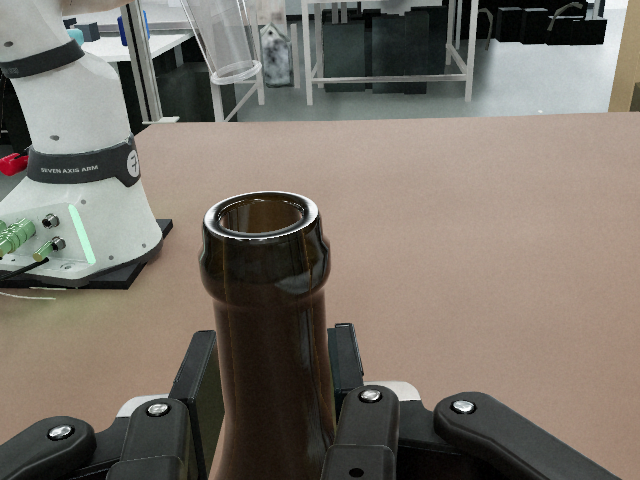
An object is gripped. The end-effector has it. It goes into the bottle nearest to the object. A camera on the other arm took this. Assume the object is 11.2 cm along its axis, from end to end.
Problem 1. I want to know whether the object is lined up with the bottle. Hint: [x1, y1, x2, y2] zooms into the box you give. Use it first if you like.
[40, 0, 410, 370]
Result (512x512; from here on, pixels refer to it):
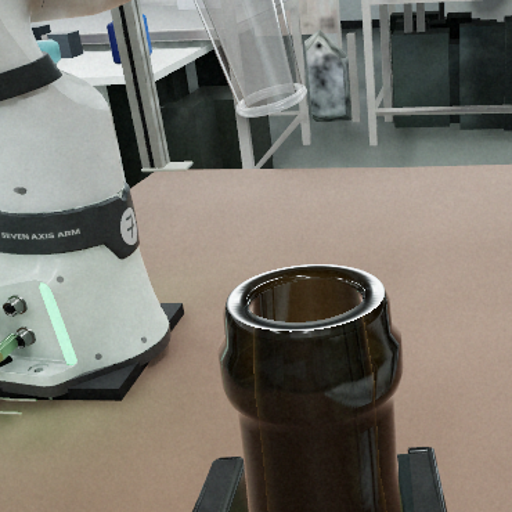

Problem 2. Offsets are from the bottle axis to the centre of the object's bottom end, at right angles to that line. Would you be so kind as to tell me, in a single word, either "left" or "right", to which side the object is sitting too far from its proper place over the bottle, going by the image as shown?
left

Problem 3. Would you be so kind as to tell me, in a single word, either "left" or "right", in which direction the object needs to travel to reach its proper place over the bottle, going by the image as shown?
right

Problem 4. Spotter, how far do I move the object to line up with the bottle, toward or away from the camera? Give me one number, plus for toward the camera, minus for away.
+10.4 mm

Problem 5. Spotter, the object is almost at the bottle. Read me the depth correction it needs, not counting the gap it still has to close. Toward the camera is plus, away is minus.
+10.4 mm

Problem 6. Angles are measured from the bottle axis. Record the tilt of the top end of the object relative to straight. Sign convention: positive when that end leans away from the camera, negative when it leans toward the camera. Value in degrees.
-4°

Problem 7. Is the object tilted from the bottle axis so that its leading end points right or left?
Right
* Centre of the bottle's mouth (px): (306, 295)
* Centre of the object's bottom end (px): (273, 104)
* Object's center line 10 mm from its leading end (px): (253, 44)
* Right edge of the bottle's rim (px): (363, 289)
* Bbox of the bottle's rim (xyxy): [248, 272, 363, 321]
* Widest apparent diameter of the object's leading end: 74 px
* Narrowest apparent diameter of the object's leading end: 20 px
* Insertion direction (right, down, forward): [0.05, 0.89, 0.46]
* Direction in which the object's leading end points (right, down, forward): [0.24, 0.81, 0.53]
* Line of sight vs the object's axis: 75 degrees
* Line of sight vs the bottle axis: 66 degrees
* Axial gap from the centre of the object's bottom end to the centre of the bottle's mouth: 30.9 mm
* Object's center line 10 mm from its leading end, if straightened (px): (266, 41)
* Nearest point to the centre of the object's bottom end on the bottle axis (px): (287, 116)
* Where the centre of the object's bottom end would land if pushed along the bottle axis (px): (291, 273)
